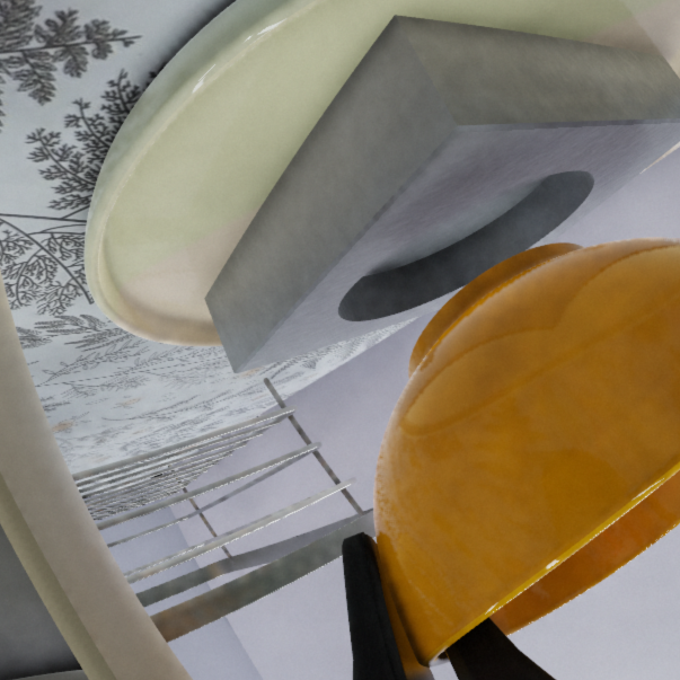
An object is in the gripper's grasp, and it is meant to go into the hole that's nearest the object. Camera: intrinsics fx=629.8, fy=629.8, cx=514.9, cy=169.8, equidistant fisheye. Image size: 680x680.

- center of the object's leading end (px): (507, 326)
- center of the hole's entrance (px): (470, 253)
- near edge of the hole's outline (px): (451, 216)
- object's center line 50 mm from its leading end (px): (638, 490)
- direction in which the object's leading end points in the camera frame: [-0.55, -0.58, 0.60]
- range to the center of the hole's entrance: 18.6 cm
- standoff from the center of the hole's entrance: 26.9 mm
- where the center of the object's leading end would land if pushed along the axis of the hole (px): (454, 231)
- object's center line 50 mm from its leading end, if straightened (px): (610, 504)

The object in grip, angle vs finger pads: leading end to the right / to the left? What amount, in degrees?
left, 11°

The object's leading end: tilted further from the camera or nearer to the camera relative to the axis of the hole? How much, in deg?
further, 21°

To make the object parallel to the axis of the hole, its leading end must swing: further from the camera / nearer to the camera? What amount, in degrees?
nearer, 21°

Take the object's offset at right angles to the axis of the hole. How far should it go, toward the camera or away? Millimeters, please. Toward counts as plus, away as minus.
-29.7 mm

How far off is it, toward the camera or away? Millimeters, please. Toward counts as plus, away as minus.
+29.7 mm

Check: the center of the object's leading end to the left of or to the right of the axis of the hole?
left

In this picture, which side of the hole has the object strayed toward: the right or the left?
It has strayed toward the left.

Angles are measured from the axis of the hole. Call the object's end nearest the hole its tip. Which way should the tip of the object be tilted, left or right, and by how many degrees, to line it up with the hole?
Right, 7 degrees

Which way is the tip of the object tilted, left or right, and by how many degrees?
Left, 7 degrees
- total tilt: 23°
